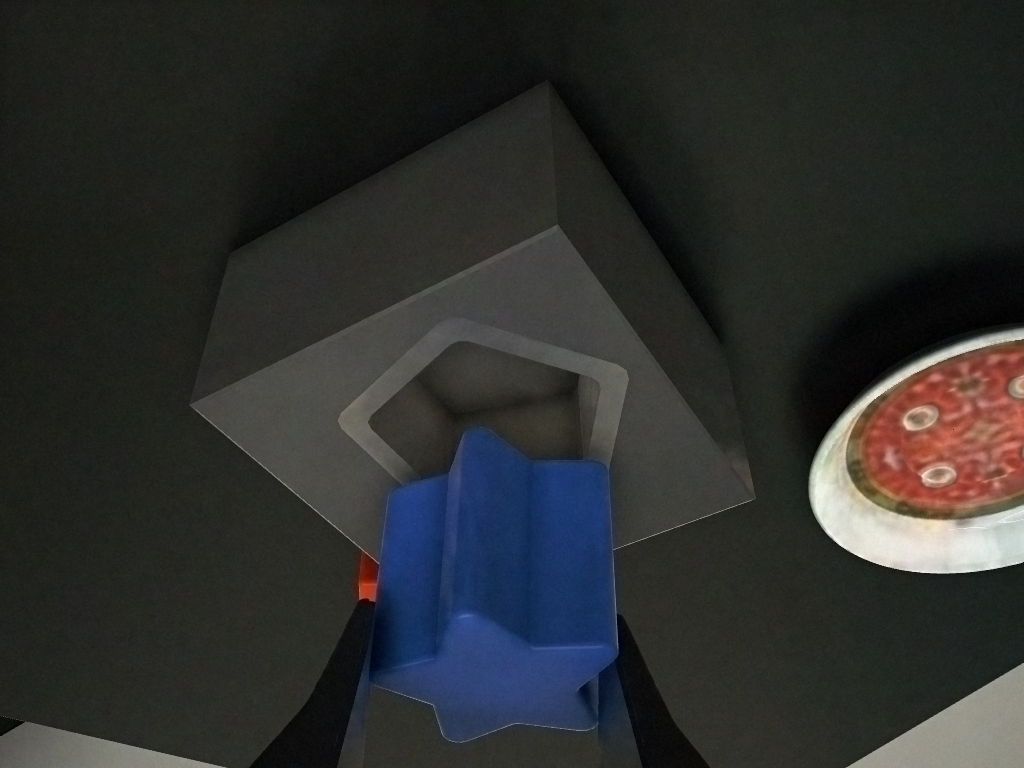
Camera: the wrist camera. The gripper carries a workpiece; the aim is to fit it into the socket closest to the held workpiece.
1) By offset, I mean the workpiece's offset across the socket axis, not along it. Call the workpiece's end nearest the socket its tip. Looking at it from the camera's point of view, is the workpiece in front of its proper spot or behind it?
behind
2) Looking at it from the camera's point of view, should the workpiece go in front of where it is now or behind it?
front
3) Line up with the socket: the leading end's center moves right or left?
Left
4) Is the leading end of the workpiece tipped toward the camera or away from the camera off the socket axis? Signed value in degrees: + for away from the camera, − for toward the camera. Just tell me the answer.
0
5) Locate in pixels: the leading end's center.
(504, 500)
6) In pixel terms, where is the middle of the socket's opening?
(490, 427)
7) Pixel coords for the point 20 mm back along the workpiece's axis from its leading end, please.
(501, 587)
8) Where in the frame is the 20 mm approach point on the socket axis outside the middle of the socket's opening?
(490, 512)
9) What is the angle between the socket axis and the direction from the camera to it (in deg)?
47°
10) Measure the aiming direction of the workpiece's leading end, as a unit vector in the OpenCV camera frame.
[0.02, -0.71, 0.70]
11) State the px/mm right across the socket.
5.4
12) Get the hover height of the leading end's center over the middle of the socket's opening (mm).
4.8 mm
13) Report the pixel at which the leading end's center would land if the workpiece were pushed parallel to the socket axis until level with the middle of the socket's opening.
(503, 481)
